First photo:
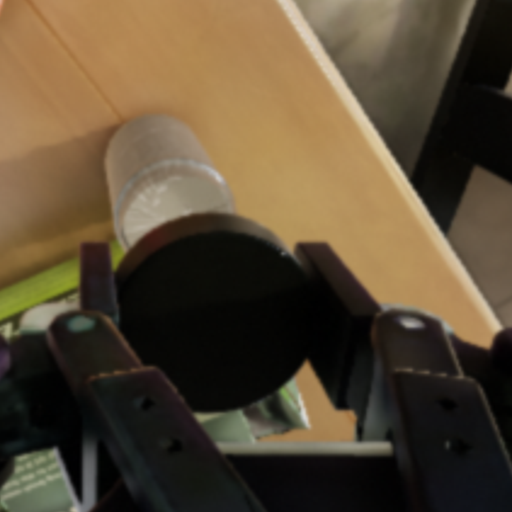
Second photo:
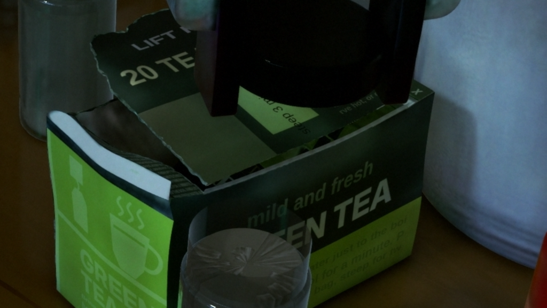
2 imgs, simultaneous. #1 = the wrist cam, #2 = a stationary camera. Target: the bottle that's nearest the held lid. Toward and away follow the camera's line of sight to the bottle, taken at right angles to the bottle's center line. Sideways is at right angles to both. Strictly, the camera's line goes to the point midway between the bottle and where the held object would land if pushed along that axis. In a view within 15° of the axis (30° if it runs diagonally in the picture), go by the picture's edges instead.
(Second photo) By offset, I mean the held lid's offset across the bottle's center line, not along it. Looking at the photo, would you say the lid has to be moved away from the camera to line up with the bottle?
Yes

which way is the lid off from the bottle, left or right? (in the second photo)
right

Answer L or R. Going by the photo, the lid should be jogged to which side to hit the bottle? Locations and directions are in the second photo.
L

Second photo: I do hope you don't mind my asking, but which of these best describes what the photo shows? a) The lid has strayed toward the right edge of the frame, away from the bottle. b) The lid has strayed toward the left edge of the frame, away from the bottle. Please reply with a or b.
a
